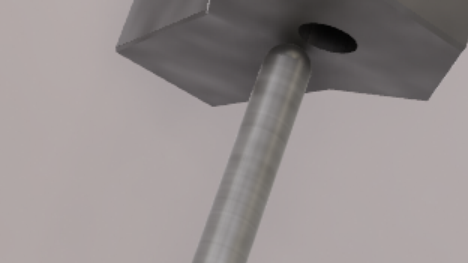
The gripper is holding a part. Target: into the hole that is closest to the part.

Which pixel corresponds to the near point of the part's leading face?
[296, 37]

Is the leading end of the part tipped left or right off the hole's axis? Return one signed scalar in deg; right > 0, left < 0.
+1

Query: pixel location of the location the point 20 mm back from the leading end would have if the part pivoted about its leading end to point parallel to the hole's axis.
[234, 230]

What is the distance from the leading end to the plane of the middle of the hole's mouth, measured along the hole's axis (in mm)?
0.1 mm

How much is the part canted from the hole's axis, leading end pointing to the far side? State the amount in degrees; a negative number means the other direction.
0

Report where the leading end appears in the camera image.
[294, 46]

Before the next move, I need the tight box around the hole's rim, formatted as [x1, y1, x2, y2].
[297, 22, 357, 53]

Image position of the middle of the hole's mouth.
[327, 38]

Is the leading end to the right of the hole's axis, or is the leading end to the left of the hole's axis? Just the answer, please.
Left

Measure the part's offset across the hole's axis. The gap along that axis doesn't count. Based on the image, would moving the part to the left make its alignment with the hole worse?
Yes

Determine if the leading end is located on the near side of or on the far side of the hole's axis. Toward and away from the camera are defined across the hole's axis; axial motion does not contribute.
Far side

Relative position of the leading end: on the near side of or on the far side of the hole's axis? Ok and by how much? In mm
Far side, 4.3 mm

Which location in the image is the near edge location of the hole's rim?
[331, 26]

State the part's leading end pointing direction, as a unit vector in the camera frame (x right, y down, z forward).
[0.30, -0.87, 0.40]

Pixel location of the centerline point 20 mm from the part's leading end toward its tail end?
[230, 229]
